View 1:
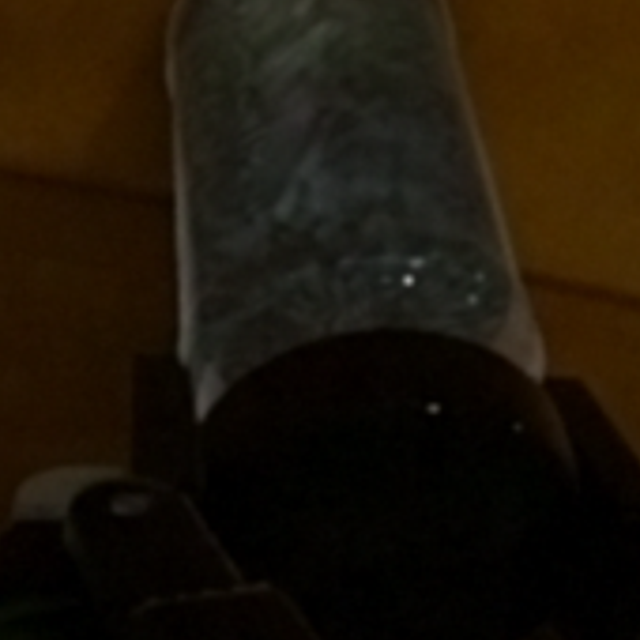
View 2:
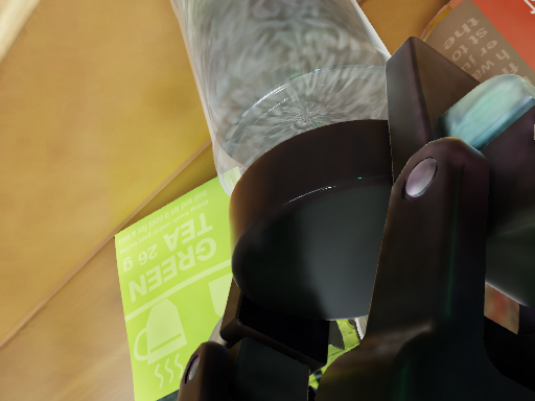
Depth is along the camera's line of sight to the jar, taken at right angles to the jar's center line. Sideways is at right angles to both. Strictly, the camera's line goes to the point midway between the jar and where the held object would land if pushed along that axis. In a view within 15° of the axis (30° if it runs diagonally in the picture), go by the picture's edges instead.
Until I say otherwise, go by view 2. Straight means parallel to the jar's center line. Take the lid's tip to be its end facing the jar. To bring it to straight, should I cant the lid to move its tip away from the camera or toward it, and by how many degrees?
Tip toward the camera, 7.6°

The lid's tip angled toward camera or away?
away

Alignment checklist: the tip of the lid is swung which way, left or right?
right
